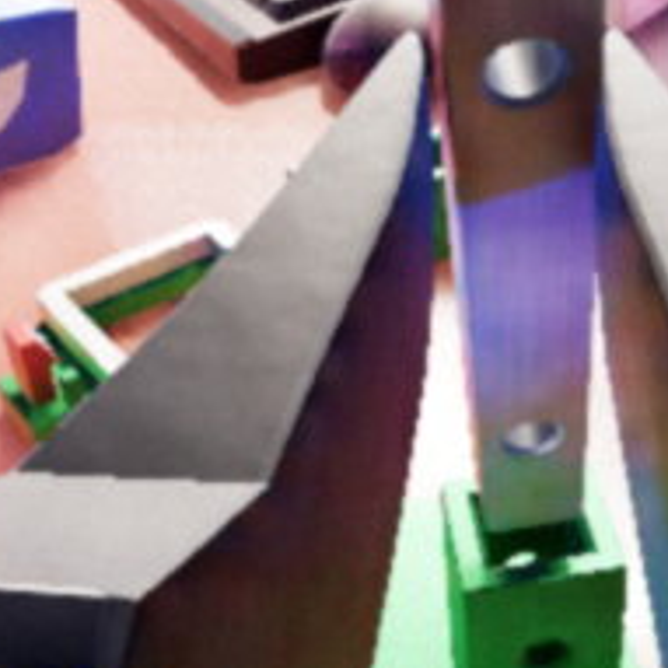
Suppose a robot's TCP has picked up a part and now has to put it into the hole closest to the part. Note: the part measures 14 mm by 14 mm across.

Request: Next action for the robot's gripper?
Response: Tilt the part's back end 18.6 degrees away from the viewer, pivoting on its leading end. Shift the part 0.6 mm to the right. Then slide it straight in.
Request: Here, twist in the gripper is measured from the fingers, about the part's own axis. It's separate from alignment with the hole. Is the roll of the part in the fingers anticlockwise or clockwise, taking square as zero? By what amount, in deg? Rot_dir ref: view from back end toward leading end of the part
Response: 10.3 degrees anticlockwise
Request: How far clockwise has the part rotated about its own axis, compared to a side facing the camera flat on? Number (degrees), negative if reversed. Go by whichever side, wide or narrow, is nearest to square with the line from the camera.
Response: -8.4
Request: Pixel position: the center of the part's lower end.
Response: (526, 490)
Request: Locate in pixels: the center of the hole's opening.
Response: (530, 522)
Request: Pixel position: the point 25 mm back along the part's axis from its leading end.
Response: (523, 401)
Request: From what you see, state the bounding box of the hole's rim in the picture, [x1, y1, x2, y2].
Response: [470, 480, 594, 567]
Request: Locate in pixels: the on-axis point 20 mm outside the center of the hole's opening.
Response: (529, 422)
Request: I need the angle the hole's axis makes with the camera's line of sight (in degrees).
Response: 44.7
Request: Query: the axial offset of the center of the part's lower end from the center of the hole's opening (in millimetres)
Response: 7.0
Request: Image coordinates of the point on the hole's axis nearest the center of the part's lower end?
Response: (530, 489)
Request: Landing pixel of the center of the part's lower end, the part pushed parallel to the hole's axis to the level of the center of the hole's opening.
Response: (526, 523)
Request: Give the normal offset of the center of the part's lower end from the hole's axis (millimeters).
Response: 0.6
